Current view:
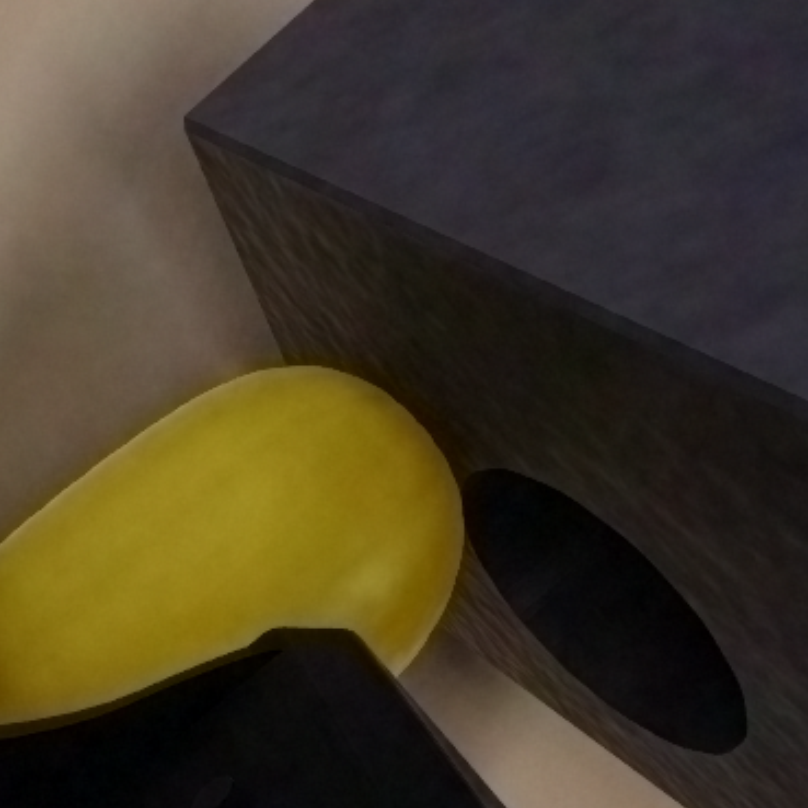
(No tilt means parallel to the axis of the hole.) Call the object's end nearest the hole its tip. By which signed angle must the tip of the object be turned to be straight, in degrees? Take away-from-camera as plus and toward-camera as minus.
+4°
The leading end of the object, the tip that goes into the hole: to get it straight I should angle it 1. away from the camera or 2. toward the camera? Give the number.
1
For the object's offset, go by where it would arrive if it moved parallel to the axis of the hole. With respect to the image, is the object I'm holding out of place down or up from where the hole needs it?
up
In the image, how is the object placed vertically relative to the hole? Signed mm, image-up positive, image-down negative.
+21.3 mm
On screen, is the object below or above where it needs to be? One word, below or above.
above
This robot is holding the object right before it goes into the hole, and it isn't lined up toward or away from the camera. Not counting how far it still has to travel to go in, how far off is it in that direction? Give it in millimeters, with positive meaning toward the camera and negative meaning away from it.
+1.2 mm
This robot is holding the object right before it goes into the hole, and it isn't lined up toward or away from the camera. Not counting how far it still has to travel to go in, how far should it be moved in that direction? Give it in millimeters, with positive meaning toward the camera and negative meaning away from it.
-1.2 mm
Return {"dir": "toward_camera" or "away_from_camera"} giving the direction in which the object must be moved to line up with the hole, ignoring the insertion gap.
{"dir": "away_from_camera"}
